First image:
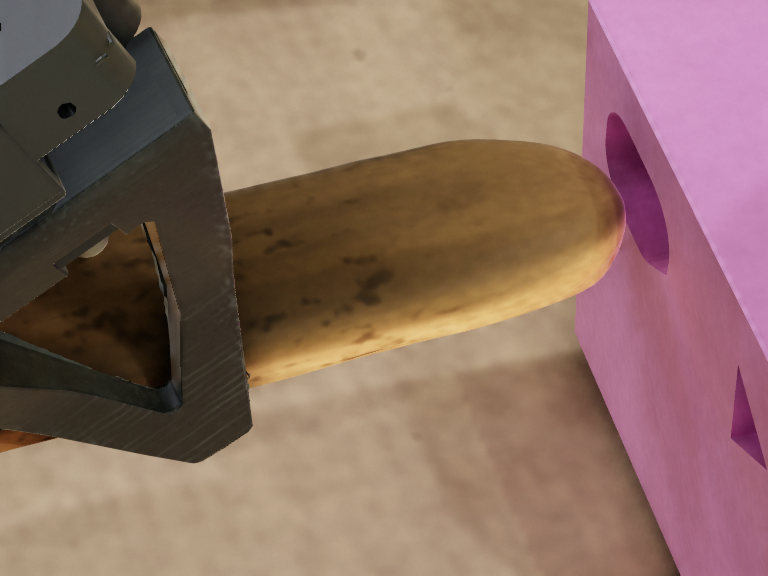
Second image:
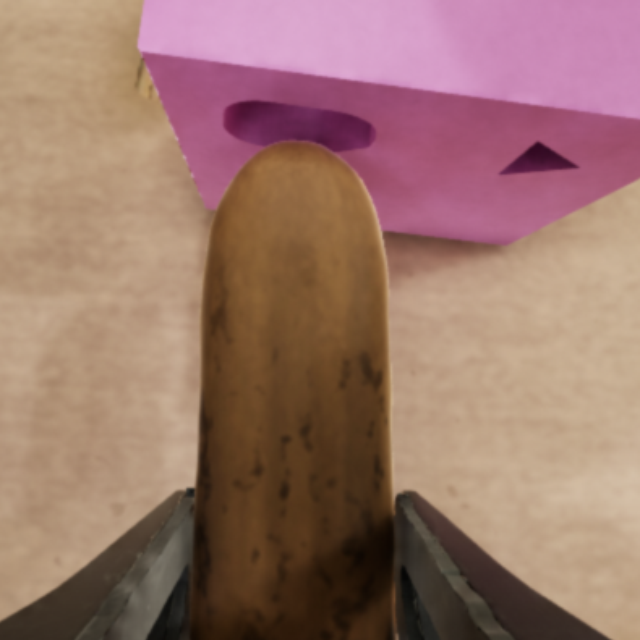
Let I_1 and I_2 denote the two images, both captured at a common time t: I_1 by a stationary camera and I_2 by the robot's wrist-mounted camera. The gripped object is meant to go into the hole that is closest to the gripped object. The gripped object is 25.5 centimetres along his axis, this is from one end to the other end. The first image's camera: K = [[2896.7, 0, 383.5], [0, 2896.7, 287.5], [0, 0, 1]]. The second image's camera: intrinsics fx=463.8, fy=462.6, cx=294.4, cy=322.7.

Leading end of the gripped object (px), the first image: (619, 201)
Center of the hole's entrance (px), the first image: (636, 197)
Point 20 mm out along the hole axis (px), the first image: (520, 220)
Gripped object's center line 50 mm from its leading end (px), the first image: (333, 272)
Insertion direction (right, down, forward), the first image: [0.97, -0.19, 0.17]
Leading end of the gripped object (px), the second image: (297, 144)
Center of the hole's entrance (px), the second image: (298, 131)
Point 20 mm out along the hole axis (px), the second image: (288, 221)
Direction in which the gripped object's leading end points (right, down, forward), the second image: [0.01, -0.99, 0.12]
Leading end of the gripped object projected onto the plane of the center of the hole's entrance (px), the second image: (298, 131)
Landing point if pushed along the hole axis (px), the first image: (636, 197)

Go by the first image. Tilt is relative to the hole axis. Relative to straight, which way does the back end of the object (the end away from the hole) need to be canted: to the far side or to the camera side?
Far side

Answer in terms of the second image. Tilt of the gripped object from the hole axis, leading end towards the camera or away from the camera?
Away
